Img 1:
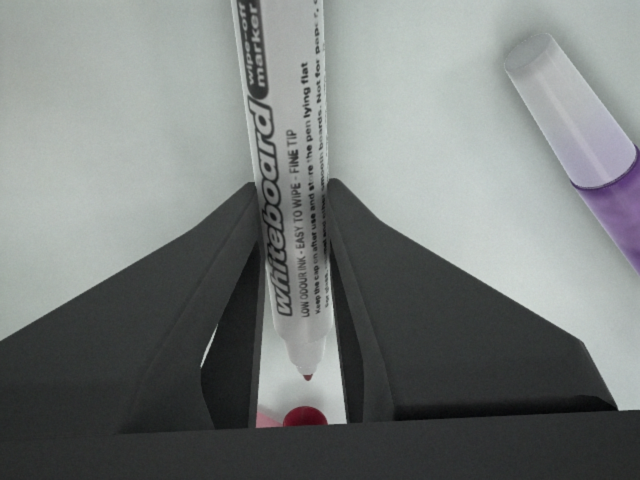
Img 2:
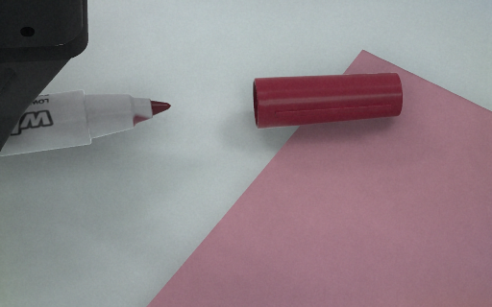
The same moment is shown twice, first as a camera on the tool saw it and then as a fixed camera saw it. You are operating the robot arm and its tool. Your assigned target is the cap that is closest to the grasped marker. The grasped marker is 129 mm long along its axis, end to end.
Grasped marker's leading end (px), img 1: (308,380)
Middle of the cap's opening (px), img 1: (305,425)
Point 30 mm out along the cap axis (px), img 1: (310,365)
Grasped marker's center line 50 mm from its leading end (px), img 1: (297,250)
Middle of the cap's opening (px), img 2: (255,103)
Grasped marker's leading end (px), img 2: (171,105)
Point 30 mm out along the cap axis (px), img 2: (156,109)
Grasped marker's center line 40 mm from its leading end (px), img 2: (36,123)
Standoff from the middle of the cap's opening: 25.5 mm
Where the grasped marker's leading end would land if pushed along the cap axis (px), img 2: (255,100)
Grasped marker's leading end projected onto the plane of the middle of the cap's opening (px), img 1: (304,430)

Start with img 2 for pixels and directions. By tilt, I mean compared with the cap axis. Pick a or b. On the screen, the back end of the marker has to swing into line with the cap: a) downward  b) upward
b

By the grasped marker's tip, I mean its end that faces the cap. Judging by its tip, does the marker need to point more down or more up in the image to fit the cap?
down

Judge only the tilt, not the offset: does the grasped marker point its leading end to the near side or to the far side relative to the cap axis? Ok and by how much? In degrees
Far side, 4.5 deg

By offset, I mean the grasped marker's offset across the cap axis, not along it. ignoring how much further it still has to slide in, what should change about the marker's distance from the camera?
make it farther

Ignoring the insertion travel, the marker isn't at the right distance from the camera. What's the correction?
Move it farther from the camera.
